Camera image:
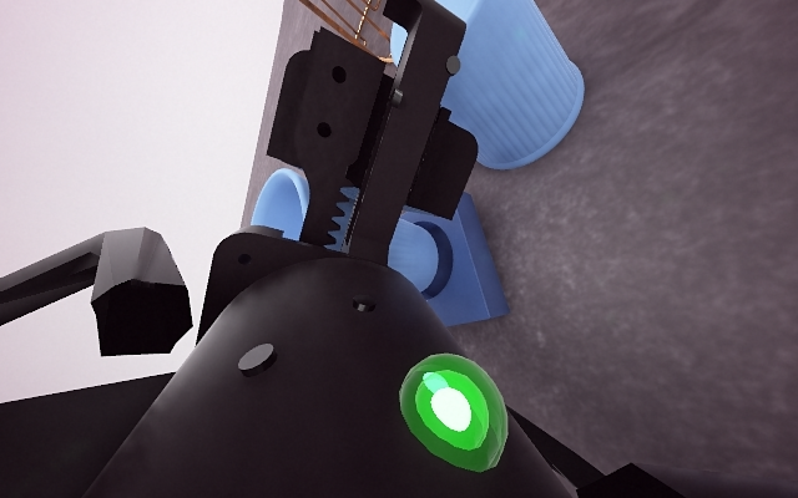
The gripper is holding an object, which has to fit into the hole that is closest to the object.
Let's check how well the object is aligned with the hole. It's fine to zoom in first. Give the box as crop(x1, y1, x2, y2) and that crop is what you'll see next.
crop(350, 200, 480, 330)
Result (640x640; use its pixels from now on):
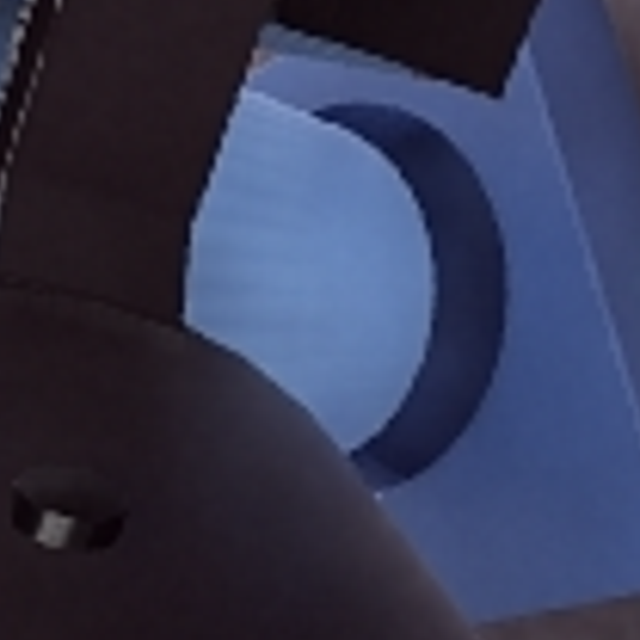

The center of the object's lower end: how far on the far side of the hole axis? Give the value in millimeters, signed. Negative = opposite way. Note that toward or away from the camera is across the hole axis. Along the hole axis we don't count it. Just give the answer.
5
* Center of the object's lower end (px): (298, 293)
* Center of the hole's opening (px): (337, 295)
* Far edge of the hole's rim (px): (203, 285)
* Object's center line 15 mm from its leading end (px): (232, 288)
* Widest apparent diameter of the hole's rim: 394 px
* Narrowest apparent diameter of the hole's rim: 303 px
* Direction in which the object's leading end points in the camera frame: [0.70, 0.08, 0.71]
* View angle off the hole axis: 40°
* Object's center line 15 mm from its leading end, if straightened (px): (232, 288)
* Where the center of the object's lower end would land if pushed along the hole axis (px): (314, 294)
